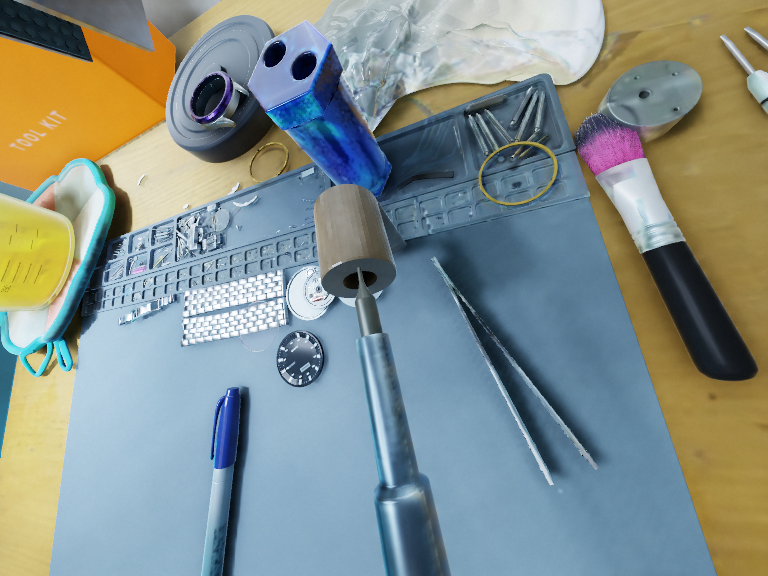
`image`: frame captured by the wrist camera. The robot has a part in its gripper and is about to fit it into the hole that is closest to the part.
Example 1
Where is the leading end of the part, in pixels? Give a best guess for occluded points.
[358, 267]
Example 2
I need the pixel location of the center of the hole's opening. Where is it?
[360, 280]
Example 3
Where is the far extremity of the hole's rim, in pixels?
[361, 288]
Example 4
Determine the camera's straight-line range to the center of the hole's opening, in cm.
7.0 cm
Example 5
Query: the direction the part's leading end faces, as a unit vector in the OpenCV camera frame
[-0.21, -0.91, 0.36]
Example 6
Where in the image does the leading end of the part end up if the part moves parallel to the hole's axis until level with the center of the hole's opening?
[357, 262]
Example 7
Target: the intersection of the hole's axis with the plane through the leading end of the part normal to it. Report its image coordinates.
[361, 285]
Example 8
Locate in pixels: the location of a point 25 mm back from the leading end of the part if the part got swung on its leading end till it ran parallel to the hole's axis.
[378, 365]
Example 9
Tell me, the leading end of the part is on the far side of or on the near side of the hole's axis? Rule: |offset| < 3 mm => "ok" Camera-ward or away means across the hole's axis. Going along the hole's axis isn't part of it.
Near side
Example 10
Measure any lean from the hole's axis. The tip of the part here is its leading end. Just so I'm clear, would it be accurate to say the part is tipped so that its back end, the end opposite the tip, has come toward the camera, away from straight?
No
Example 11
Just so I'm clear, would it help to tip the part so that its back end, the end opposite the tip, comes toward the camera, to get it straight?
Yes
